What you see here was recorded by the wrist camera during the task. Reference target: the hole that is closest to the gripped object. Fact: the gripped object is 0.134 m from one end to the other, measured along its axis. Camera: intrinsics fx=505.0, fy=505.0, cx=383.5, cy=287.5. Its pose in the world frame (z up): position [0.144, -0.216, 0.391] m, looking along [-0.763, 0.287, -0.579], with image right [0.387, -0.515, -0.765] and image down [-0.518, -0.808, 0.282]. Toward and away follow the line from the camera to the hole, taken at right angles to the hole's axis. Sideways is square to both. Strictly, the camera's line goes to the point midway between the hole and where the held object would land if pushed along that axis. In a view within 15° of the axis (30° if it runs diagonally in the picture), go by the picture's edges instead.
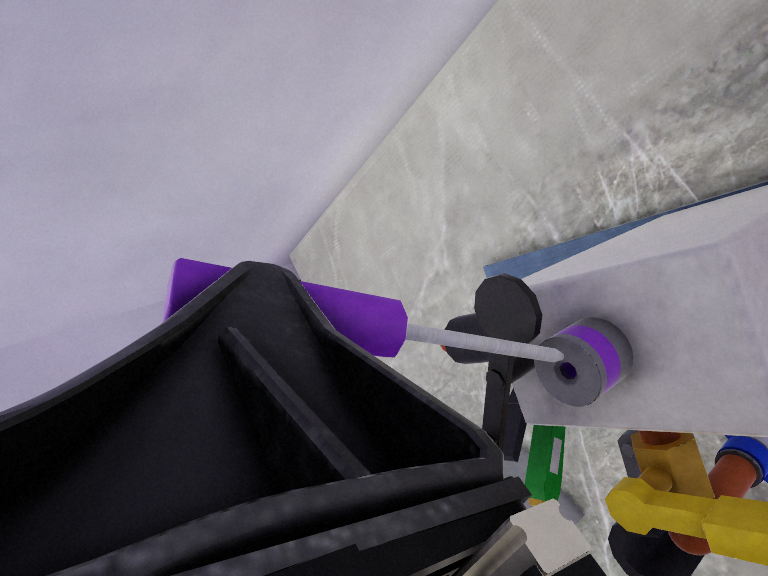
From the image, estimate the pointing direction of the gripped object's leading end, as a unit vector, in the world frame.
[-0.09, -0.47, -0.88]
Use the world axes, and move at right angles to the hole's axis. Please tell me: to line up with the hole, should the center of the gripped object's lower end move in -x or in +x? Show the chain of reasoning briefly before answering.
Move down in the image ≈ 5.5 mm, along [0.03, -1.00, 0.00]
Move away from the camera ≈ 7.6 mm, along [-1.00, -0.03, 0.00]
x: 5.5 × 0.03 + 7.6 × -1.0 = -7.4 mm
Answer: -x
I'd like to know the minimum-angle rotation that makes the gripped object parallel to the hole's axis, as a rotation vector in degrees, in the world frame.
[28, -6, 0]
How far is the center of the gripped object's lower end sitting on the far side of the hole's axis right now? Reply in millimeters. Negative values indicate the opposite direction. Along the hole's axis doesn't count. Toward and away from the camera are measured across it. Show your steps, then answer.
Leading end at (561, 356), hole at (565, 372)
Gap along the axis ≈ 5.3 mm
Pushed straight in, it lands at (569, 351)
Its miss has a component of 15.7 px toward the camera
Scale that way ≈ 2.08 px/mm
Offset = 15.7 / 2.08 = 7.5 mm
Answer: -7.5
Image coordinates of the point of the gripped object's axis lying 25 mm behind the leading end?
(508, 348)
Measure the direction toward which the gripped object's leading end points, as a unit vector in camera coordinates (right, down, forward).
[0.88, 0.18, 0.45]
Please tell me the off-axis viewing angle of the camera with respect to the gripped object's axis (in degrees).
43
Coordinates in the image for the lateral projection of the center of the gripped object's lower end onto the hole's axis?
(557, 377)
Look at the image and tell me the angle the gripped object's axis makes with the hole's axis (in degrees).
28
